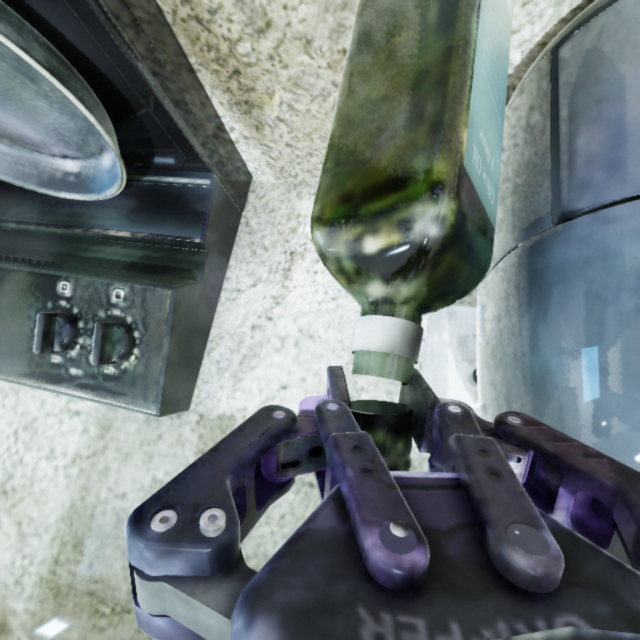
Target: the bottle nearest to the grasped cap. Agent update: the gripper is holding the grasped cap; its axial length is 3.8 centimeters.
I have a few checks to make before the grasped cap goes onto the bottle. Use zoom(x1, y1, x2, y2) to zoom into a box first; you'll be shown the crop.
zoom(320, 350, 450, 480)
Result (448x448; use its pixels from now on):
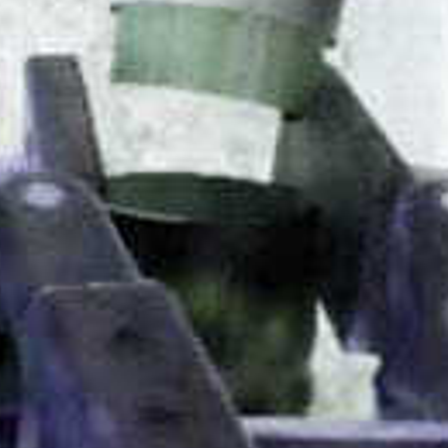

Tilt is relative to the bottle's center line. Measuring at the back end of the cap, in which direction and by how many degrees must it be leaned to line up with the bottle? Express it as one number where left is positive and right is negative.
+6.8°

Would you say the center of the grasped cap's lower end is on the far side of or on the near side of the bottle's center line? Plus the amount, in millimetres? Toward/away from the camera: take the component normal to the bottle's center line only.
Can't tell exactly from this view: probably between 10.0 mm to the near side and 10.0 mm to the far side. A closer look or another angle would help.

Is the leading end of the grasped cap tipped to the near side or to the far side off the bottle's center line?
near side

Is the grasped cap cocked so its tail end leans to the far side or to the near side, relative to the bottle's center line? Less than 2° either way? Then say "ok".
far side

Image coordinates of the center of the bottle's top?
(209, 105)

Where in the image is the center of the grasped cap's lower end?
(194, 194)

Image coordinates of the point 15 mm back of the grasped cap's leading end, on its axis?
(190, 315)

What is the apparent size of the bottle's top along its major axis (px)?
212 px

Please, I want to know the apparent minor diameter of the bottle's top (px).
20 px

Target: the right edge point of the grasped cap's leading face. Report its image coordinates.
(319, 203)

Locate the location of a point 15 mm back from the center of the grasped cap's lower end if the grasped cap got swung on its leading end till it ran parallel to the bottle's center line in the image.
(175, 318)

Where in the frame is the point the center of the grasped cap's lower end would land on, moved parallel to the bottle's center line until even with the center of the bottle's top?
(208, 100)
